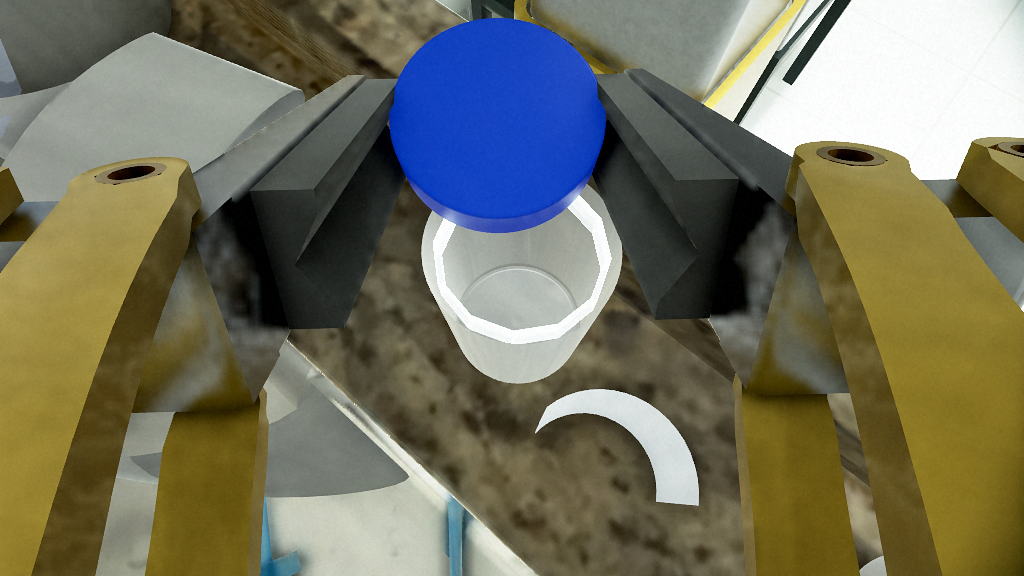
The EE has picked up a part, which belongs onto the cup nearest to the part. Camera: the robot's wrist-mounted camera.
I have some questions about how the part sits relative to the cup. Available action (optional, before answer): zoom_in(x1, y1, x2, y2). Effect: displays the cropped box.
zoom_in(250, 0, 730, 480)
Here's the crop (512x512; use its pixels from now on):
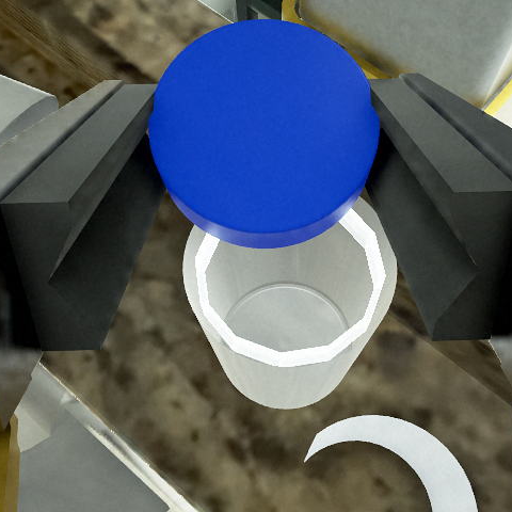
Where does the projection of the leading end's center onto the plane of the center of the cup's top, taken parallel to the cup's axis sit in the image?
(265, 163)
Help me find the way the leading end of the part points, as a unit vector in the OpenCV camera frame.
[-0.01, 0.18, 0.98]
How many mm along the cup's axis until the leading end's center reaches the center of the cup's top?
6 mm
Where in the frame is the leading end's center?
(264, 145)
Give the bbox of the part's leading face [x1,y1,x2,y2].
[157, 48, 372, 248]
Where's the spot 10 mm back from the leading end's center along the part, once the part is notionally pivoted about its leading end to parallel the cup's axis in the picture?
(264, 113)
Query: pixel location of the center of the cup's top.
(289, 267)
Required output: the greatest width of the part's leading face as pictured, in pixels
215 px
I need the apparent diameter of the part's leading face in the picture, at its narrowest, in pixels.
199 px
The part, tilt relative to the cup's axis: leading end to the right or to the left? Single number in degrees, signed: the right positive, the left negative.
0
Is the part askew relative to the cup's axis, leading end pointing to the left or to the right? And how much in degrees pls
0°
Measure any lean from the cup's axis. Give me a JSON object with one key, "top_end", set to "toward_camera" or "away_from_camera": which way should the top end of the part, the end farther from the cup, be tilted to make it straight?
{"top_end": "away_from_camera"}
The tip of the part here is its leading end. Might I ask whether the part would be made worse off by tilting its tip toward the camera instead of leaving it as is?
No
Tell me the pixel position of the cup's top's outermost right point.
(385, 267)
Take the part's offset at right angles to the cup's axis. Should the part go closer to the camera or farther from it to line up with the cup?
Closer
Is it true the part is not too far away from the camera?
No
